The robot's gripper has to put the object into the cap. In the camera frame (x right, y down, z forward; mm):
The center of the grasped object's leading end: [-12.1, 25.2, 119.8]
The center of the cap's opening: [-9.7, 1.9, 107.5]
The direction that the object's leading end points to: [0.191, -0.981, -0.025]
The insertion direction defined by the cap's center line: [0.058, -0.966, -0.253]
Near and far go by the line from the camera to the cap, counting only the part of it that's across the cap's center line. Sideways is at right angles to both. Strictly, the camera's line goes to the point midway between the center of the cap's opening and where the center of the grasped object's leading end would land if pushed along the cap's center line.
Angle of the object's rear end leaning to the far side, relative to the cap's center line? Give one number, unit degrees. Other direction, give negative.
-12
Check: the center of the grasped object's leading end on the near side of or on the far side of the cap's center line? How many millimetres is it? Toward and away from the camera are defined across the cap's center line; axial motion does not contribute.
6 mm to the far side
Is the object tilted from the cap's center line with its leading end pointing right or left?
right
